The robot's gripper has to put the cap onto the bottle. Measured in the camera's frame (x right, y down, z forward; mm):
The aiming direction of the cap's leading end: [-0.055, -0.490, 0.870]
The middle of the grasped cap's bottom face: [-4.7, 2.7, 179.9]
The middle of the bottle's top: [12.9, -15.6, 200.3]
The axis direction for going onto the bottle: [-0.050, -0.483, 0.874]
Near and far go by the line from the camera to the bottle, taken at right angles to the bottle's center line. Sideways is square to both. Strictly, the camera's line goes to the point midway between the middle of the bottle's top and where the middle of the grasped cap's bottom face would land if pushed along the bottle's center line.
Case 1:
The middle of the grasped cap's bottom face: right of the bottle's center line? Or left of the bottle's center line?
left
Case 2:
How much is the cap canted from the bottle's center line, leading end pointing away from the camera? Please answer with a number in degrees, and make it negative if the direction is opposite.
0
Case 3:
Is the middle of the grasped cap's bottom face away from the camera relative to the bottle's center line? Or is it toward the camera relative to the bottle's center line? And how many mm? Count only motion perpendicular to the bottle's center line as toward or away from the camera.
3 mm away
